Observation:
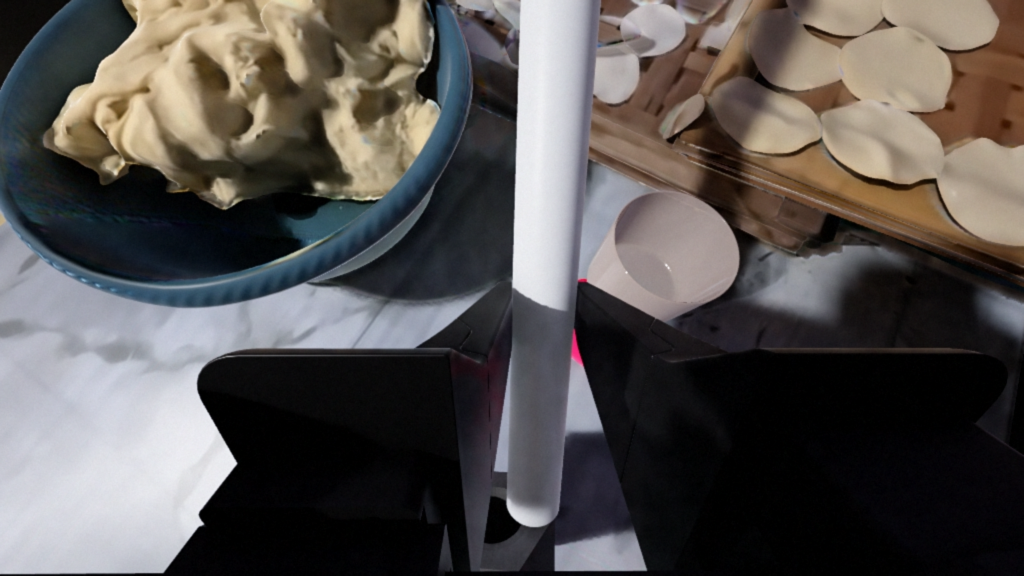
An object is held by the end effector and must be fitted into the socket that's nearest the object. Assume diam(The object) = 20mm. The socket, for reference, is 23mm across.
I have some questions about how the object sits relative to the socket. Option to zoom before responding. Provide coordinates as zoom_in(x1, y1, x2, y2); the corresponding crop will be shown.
zoom_in(370, 276, 670, 576)
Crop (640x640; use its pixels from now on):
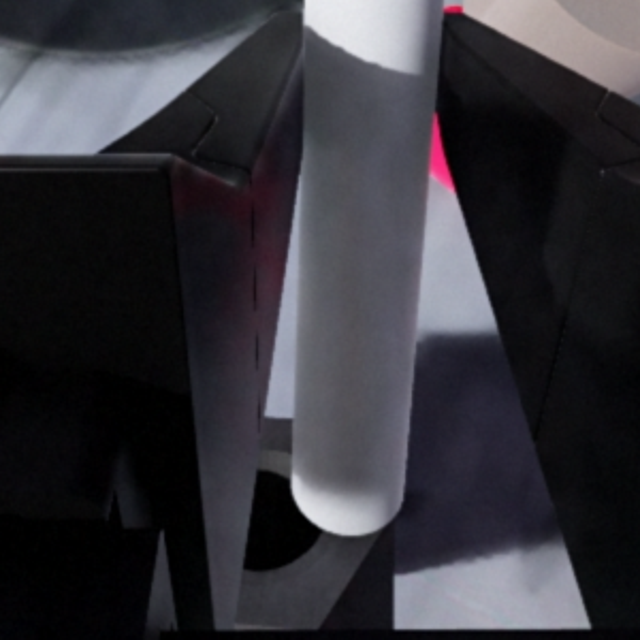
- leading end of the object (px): (347, 483)
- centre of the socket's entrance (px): (263, 505)
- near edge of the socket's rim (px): (261, 571)
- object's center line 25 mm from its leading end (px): (353, 366)
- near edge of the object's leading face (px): (352, 537)
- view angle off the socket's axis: 40.8°
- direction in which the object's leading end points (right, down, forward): [-0.03, 0.96, 0.27]
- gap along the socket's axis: 1.6 mm
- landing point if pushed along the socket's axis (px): (347, 490)
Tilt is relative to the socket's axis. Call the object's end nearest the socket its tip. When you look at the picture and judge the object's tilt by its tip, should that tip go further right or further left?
The tip should go further right.
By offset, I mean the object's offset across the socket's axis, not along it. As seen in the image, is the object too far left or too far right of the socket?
Too far right
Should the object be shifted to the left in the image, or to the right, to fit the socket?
It should be shifted to the left.
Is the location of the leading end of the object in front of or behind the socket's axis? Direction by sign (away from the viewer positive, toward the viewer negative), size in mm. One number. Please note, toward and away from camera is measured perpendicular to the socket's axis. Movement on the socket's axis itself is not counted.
2.1
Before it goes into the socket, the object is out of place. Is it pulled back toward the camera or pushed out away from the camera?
Pushed out
